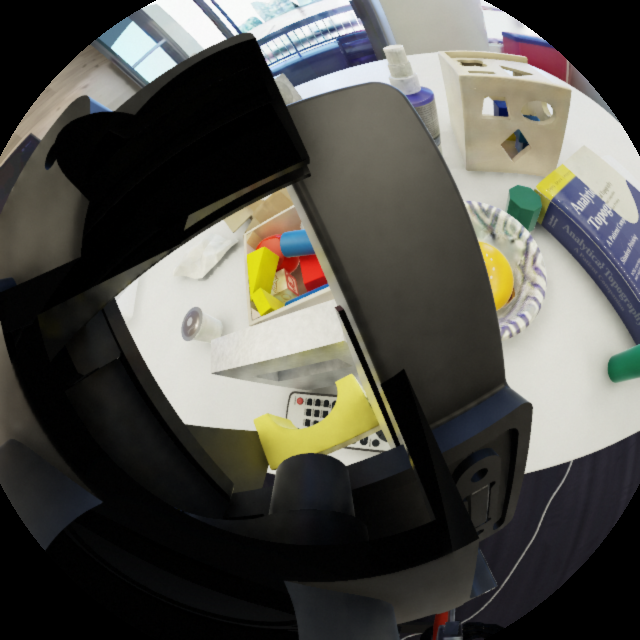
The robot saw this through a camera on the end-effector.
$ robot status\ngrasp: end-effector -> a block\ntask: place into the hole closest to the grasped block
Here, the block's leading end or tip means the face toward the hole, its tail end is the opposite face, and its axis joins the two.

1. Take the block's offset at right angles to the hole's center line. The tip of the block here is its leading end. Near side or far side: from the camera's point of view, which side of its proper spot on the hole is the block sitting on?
Near side
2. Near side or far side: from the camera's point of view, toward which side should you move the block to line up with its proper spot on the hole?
Far side
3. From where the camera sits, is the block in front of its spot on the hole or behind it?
in front
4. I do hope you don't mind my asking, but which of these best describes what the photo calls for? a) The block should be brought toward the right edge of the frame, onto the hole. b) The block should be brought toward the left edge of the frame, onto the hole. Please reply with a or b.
b
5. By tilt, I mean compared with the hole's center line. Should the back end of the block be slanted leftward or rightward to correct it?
It should be slanted leftward.
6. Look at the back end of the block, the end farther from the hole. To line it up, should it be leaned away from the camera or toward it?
Away
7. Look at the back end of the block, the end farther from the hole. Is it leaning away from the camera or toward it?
Toward it
